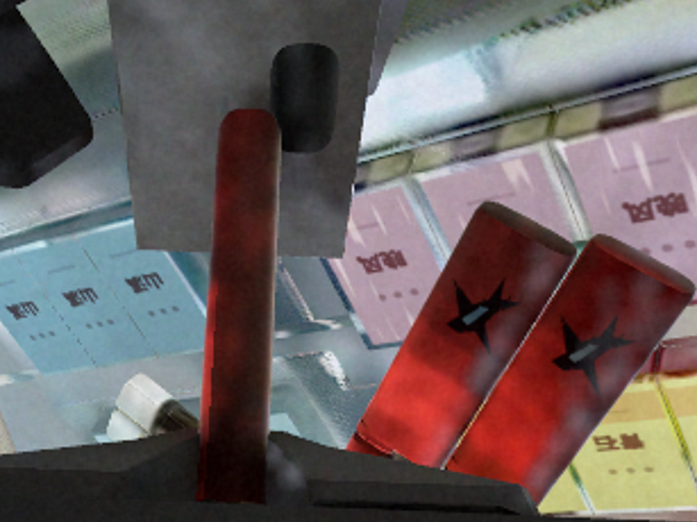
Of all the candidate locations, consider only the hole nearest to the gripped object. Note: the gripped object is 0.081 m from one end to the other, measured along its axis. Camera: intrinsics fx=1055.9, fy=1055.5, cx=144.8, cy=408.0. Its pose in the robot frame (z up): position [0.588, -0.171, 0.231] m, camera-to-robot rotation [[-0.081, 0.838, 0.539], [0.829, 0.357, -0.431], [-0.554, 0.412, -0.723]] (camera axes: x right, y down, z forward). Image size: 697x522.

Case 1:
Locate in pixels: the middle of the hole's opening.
(303, 101)

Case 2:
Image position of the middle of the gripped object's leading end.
(249, 146)

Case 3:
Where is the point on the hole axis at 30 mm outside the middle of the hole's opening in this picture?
(296, 246)

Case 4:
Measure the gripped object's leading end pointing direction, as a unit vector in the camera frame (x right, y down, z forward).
[0.08, -0.94, 0.34]

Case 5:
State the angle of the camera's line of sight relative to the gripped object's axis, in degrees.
56

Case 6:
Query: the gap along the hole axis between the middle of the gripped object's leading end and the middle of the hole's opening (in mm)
4.4

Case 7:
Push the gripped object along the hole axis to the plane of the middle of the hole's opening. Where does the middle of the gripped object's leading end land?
(251, 126)

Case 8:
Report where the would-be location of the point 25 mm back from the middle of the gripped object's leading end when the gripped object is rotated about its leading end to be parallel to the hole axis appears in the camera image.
(240, 265)

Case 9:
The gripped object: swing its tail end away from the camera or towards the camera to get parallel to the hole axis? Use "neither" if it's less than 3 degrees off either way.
towards

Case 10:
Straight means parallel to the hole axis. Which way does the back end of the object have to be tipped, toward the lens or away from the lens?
Toward the lens

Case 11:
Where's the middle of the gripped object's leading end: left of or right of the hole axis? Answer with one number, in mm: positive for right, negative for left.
-8.3

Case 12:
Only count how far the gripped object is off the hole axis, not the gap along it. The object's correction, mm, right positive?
8.3 mm

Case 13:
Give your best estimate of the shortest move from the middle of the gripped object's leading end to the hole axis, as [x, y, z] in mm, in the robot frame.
[-6.0, 8.2, -0.9]

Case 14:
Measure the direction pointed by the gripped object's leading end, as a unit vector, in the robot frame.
[-0.61, -0.42, -0.68]

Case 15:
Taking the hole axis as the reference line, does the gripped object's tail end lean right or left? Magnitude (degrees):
1 degree right

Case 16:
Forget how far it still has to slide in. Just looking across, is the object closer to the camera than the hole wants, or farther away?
farther away

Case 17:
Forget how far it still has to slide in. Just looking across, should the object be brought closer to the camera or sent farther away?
closer

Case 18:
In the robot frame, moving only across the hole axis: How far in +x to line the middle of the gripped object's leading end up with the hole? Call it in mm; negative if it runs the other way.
-6.0
